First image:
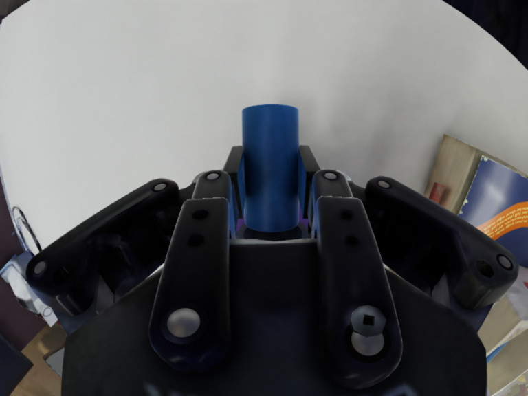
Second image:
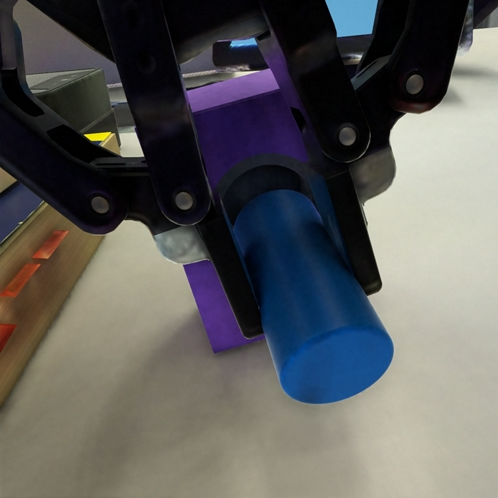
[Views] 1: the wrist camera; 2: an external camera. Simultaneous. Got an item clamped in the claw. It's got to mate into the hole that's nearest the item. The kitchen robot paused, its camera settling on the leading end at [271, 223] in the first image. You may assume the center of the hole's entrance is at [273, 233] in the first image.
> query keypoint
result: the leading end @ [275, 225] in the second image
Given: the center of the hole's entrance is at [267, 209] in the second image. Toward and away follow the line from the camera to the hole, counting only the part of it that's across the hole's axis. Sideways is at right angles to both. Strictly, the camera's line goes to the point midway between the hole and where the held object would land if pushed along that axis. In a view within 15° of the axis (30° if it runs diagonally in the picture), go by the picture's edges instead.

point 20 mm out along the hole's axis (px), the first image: [272, 199]
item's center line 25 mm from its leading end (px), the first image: [271, 177]
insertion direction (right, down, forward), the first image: [0.03, 0.92, 0.40]
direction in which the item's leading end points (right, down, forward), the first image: [0.02, 0.98, 0.21]
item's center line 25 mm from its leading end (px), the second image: [296, 274]
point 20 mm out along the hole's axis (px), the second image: [280, 235]
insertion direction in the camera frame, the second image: [-0.16, -0.46, 0.87]
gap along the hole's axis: 0.36 cm
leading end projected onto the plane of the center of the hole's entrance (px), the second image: [273, 221]
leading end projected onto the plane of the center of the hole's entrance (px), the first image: [271, 228]
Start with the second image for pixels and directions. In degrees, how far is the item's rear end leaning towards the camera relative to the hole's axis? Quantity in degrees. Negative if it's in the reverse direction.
-11
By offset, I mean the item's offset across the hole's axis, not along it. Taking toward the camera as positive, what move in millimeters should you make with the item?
4.9 mm
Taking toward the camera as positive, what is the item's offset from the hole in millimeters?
-4.9 mm
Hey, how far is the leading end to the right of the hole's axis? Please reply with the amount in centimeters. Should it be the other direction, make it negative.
0.00
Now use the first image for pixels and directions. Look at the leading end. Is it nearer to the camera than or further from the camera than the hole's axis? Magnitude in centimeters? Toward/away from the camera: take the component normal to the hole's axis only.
0.48 cm further
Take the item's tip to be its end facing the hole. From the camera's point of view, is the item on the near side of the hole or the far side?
The far side.
